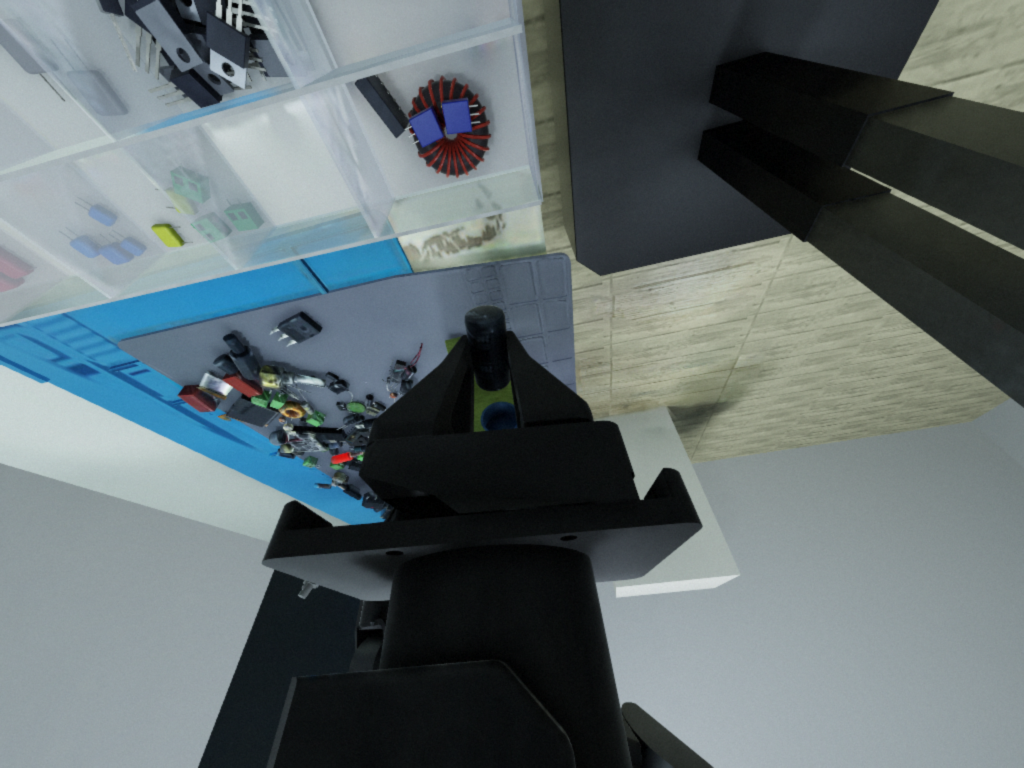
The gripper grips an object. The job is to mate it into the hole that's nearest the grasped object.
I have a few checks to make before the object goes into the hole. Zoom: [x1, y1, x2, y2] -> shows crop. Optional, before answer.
[400, 240, 610, 450]
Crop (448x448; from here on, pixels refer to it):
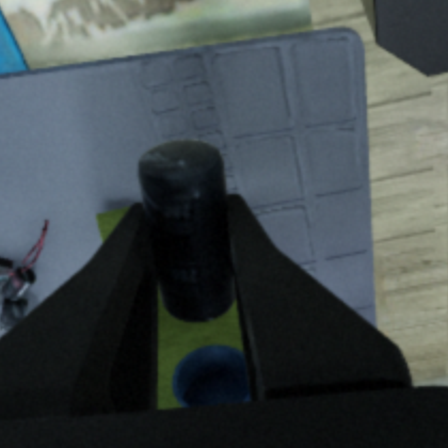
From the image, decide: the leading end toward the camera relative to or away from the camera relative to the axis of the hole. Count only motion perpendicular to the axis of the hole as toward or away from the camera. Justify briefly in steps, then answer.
Leading end at (200,301), hole at (214,379)
Gap along the axis ≈ 20.3 mm
Pushed straight in, it lands at (207,348)
Its miss has a component of 32.4 px away from the camera
Scale that way ≈ 3.04 px/mm
Offset = 32.4 / 3.04 = 10.7 mm
Answer: away
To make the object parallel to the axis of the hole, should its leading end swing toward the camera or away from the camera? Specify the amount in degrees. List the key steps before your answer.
If it were straight, the object would be seen about 40° from end-on
It's seen about 51° from end-on
Its rear end leans 51 - 40 = 11° away from the camera, so its leading end points toward the camera
Answer: away, 11 degrees
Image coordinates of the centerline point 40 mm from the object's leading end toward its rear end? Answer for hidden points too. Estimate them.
(177,158)
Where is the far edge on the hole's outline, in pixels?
(209,348)
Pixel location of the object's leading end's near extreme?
(204,325)
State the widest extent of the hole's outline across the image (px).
76 px
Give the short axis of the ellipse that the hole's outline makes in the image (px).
64 px
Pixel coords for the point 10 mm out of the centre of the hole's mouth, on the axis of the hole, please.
(211,358)
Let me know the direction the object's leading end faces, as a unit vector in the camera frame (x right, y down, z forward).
[0.08, 0.76, 0.64]
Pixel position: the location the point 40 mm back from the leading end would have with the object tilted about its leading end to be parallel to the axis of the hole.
(181,178)
